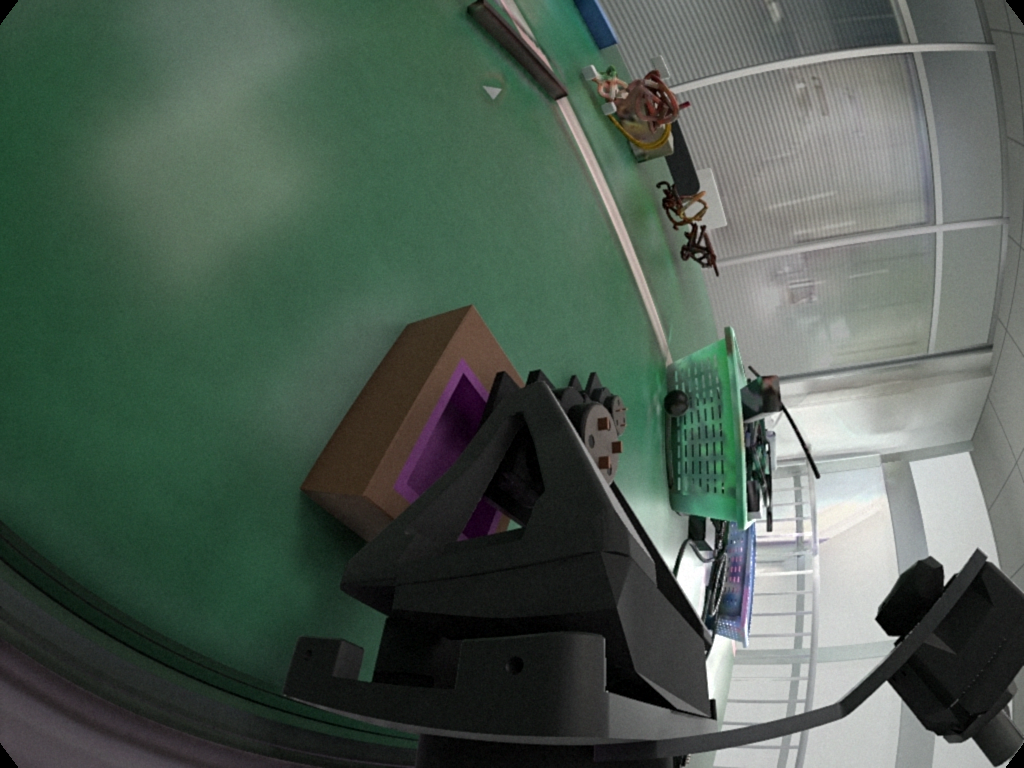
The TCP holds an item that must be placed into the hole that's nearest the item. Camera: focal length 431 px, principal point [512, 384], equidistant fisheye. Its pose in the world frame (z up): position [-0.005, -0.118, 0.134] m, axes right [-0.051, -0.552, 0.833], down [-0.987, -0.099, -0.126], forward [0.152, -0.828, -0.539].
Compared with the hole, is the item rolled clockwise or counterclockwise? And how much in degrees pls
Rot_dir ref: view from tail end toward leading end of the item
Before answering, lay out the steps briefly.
Across its leading end, its midline runs from [496, 509] to [526, 404]
Matched to the hole, that would run from [492, 506] to [529, 408]
So it's rolled about 6° counterclockwise
Answer: Counterclockwise, 6 degrees
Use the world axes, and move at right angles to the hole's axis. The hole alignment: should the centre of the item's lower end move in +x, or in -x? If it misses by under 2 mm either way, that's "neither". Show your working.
Move down in the image ≈ 2.7 mm, along [-1.00, 0.02, 0.00]
Move away from the camera ≈ -11.4 mm, along [-0.02, -1.00, 0.00]
x: 2.7 × -1.0 + -11.4 × -0.02 = -2.5 mm
Answer: -x
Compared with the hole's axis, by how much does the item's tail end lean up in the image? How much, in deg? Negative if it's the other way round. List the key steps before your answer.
Leading end at [512, 453]
30 mm back along its center line: [587, 446]
If it were straight, that would be at [589, 449]
The difference has a component of 3.0 px up in the image
At about 3.08 px/mm, that's 3.0 / 3.08 = 1.0 mm
Its tail end leans asin(1.0 / 30) = 2° that way, so its leading end points down in the image
Answer: 2
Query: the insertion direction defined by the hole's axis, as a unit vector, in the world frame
[0.00, 0.00, -1.00]
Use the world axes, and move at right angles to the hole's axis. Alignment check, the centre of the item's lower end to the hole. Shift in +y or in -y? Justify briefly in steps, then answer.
Move down in the image ≈ 2.7 mm, along [-1.00, 0.02, 0.00]
Move away from the camera ≈ -11.4 mm, along [-0.02, -1.00, 0.00]
y: 2.7 × 0.02 + -11.4 × -1.0 = 11.5 mm
Answer: +y
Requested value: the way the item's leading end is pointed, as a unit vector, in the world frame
[-0.03, -0.05, -1.00]
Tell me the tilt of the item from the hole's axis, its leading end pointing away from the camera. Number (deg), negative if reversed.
3
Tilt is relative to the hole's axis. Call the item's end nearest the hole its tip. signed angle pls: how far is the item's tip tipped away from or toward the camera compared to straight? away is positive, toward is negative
+3°
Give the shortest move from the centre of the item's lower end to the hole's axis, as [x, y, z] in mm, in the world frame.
[-2.4, 11.5, 0.0]
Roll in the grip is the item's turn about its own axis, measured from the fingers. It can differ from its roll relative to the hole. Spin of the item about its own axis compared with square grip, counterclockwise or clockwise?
Counterclockwise
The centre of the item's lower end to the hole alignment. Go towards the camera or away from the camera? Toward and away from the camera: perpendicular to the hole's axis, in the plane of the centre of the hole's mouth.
Towards
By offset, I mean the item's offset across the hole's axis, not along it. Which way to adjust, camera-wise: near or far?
Near.
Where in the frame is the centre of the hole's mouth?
[472, 462]
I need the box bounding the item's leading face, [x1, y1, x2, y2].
[458, 371, 551, 531]
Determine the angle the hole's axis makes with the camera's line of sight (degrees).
51 degrees
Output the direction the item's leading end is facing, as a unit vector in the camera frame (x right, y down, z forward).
[-0.80, 0.16, 0.57]
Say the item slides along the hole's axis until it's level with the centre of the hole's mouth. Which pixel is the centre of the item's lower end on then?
[491, 454]
